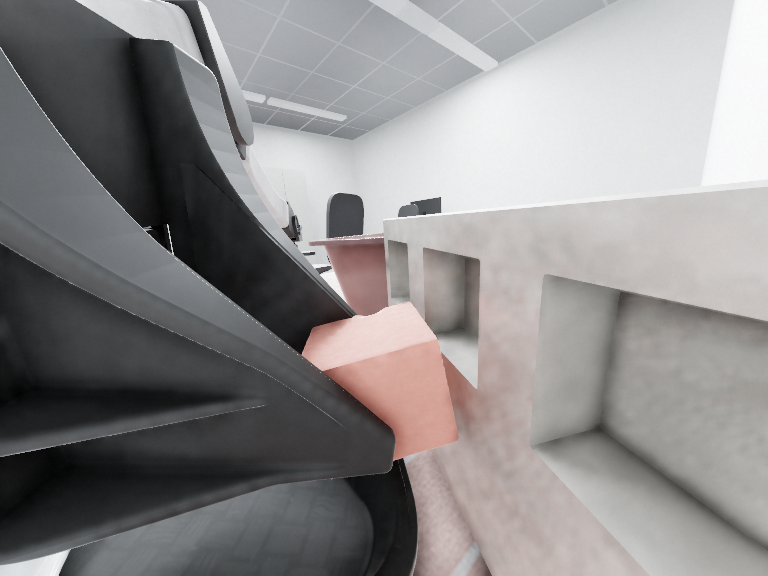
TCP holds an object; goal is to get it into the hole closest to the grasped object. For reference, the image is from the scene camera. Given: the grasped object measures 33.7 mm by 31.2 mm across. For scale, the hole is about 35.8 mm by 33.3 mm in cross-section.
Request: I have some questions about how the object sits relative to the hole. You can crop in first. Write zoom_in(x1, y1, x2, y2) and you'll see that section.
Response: zoom_in(160, 180, 530, 550)
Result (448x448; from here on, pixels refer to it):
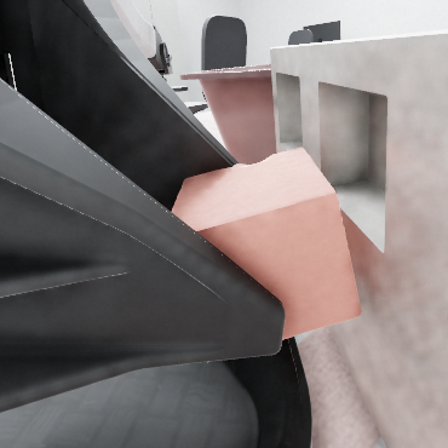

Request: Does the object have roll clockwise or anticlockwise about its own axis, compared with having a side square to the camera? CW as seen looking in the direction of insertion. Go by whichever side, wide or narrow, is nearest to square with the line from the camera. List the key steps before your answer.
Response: Across its leading end, its midline runs from [317, 163] to [340, 268]
Square to the camera, that would run from [311, 161] to [349, 282]
So it's rolled about 32° clockwise
Final answer: Clockwise

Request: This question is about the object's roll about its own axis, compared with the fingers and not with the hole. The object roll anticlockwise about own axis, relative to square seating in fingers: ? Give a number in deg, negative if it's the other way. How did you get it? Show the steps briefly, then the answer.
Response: Across its leading end, its midline runs from [317, 163] to [340, 268]
Square in the fingers, that would run from [318, 165] to [339, 265]
So it's rolled about 5° anticlockwise
Final answer: 5

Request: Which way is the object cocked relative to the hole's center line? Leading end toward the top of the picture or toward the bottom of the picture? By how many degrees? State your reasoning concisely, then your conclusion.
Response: Leading end at [329, 218]
20 mm back along its center line: [255, 239]
If it were straight, that would be at [253, 232]
The difference has a component of 8.9 px toward the bottom of the picture
At about 4.14 px/mm, that's 8.9 / 4.14 = 2.1 mm
Its back end leans asin(2.1 / 20) = 6° that way, so its leading end points toward the top of the picture
Final answer: 6 deg up

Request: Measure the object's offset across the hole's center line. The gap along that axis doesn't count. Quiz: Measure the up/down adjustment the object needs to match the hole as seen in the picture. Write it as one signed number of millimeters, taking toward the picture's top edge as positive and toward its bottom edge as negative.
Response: +15.2 mm

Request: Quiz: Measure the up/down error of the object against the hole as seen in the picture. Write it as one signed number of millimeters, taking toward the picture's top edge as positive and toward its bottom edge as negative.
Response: -15.2 mm

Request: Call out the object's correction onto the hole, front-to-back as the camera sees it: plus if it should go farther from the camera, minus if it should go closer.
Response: -7.9 mm

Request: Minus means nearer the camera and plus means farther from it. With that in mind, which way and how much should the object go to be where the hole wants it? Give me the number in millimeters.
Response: -7.9 mm

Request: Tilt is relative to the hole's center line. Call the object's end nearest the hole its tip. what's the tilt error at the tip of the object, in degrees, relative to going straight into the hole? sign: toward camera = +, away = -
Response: +10°

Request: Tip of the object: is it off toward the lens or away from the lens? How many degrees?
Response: Toward the lens, 10°
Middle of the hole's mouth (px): [345, 153]
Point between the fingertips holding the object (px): [280, 262]
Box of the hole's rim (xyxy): [318, 80, 387, 254]
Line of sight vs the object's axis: 82 deg
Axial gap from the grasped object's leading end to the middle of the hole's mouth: 4.6 mm
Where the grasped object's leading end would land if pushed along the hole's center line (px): [345, 215]
